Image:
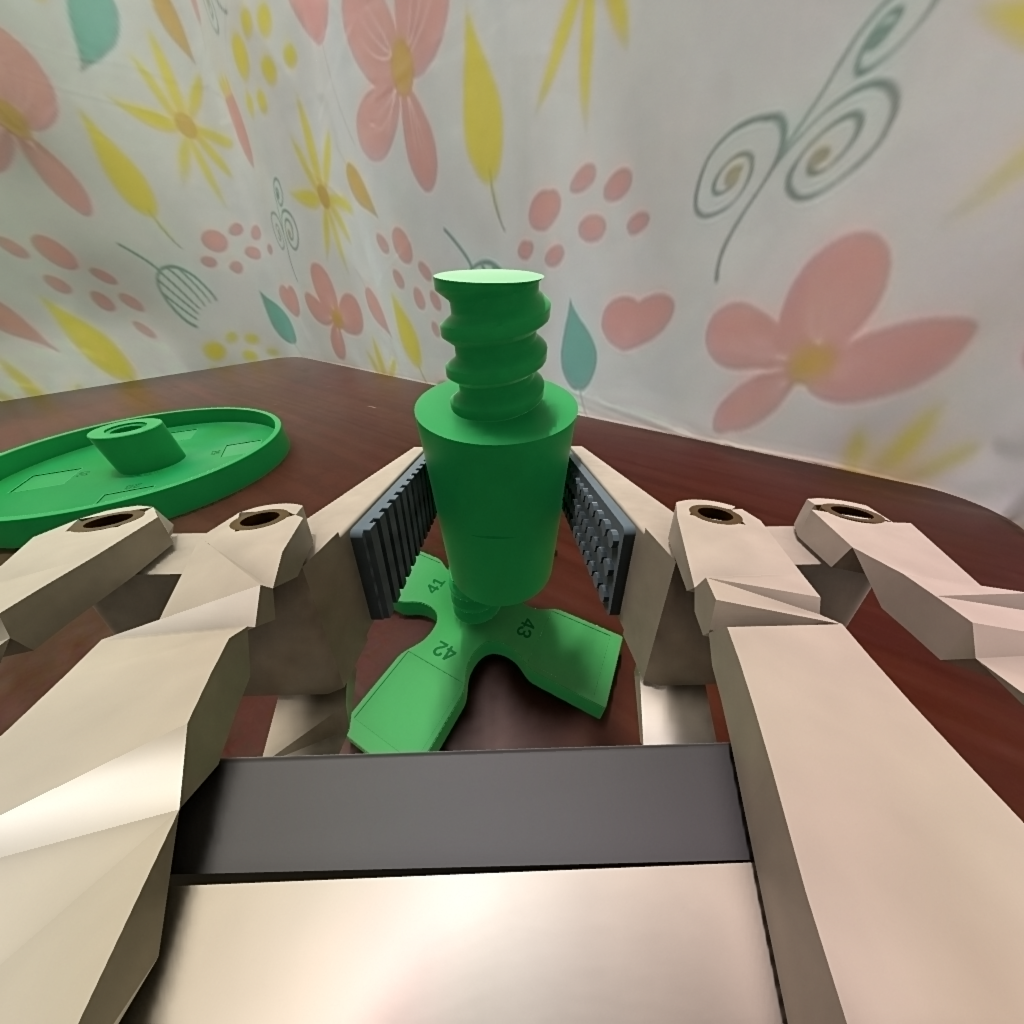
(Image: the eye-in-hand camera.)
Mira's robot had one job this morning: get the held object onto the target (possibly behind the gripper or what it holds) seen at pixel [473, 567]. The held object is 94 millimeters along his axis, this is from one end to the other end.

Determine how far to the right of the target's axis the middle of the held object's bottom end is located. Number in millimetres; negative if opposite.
11.9
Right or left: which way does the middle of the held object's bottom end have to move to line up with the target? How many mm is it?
Left, 11.9 mm
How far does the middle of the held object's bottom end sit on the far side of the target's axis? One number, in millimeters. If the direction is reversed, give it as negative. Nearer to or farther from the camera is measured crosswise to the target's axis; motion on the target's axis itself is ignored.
-3.4
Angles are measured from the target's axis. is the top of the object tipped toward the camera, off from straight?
yes
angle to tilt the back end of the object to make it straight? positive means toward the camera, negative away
-6°
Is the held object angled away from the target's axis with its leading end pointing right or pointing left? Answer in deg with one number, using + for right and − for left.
1
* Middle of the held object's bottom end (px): (501, 559)
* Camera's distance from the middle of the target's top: 13.5 cm
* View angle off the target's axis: 43°
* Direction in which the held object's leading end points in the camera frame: [-0.01, 0.72, 0.69]
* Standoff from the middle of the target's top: 7.1 mm
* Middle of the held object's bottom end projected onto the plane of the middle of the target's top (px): (501, 571)
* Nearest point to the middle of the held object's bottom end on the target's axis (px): (472, 556)
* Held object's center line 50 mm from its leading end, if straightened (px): (499, 448)
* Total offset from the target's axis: 12.4 mm
